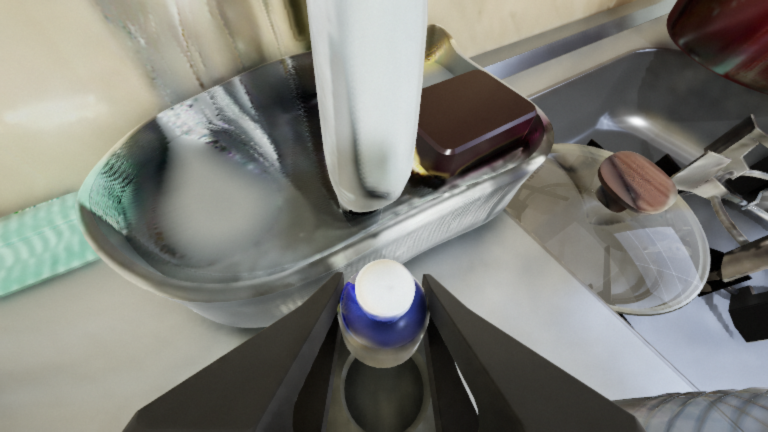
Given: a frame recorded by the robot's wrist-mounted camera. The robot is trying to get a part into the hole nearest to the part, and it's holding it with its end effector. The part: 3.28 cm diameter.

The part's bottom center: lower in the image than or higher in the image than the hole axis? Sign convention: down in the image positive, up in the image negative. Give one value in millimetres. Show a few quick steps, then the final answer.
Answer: Bottom at (382, 322), hole at (385, 383)
Gap along the axis ≈ 19.6 mm
Pushed straight in, it lands at (380, 333)
Its miss has a component of 50.5 px up in the image
Scale that way ≈ 2.56 px/mm
Offset = 50.5 / 2.56 = 19.7 mm
Answer: -19.7

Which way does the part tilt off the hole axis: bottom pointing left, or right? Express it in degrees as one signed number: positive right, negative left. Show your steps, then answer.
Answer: Bottom at (382, 322)
30 mm back along its center line: (386, 290)
If it were straight, that would be at (385, 297)
The difference has a component of 1.2 px right
At about 3.22 px/mm, that's 1.2 / 3.22 = 0.4 mm
Its top leans asin(0.4 / 30) = 1° that way, so its bottom points left
Answer: -1

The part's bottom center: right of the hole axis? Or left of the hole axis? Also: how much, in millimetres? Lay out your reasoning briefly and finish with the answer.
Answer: Bottom at (382, 322), hole at (385, 383)
Gap along the axis ≈ 19.6 mm
Pushed straight in, it lands at (380, 333)
Its miss has a component of 4.9 px left
Scale that way ≈ 2.31 px/mm
Offset = 4.9 / 2.31 = 2.1 mm
Answer: Left, 2.1 mm

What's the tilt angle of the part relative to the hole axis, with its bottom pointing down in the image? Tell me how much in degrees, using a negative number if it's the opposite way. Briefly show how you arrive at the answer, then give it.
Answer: Bottom at (382, 322)
30 mm back along its center line: (386, 290)
If it were straight, that would be at (385, 297)
The difference has a component of 7.4 px up in the image
At about 3.17 px/mm, that's 7.4 / 3.17 = 2.3 mm
Its top leans asin(2.3 / 30) = 4° that way, so its bottom points down in the image
Answer: 4
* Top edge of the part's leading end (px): (382, 283)
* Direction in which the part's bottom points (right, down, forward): [-0.05, 0.62, 0.78]
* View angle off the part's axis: 18 degrees
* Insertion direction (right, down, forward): [-0.03, 0.56, 0.83]
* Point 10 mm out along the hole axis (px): (386, 381)
